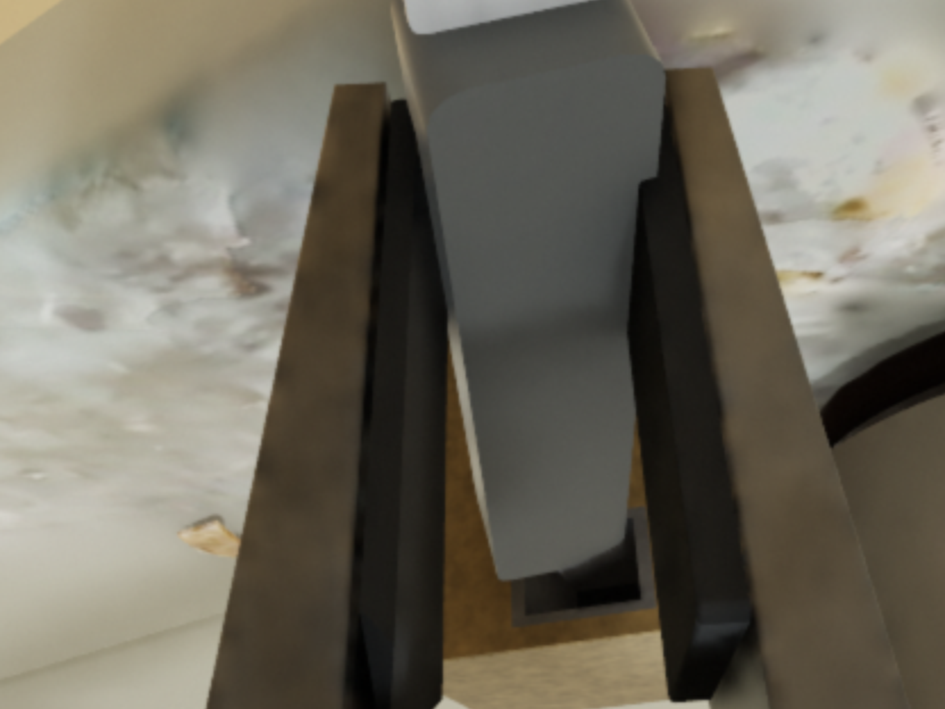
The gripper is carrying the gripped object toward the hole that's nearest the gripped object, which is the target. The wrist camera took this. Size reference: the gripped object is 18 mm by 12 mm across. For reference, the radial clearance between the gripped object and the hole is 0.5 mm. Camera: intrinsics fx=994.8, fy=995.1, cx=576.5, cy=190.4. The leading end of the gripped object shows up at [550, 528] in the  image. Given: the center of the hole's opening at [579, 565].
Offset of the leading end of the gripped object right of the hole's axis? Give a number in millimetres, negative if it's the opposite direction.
1.7
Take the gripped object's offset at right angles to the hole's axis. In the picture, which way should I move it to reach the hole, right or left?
left
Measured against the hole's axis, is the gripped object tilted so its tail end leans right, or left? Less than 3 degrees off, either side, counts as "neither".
right
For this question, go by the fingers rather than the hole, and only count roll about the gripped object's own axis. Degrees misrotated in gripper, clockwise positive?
-14°
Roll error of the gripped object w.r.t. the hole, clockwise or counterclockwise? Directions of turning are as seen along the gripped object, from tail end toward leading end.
counterclockwise
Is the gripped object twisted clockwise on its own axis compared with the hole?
no
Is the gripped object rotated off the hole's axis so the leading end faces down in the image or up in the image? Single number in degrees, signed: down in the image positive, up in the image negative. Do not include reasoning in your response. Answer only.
1
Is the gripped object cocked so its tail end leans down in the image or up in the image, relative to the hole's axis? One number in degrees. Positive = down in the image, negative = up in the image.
-1
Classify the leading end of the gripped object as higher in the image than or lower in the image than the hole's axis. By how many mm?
1.5 mm lower
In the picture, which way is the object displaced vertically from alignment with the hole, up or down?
Down
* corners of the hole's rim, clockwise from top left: [523, 534], [632, 517], [641, 599], [525, 615]
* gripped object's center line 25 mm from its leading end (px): [546, 457]
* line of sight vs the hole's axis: 22 degrees
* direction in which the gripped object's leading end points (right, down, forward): [0.00, 0.62, 0.79]
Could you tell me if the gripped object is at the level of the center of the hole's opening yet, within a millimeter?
no
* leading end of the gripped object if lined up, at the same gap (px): [539, 518]
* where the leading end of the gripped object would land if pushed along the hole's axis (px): [590, 574]
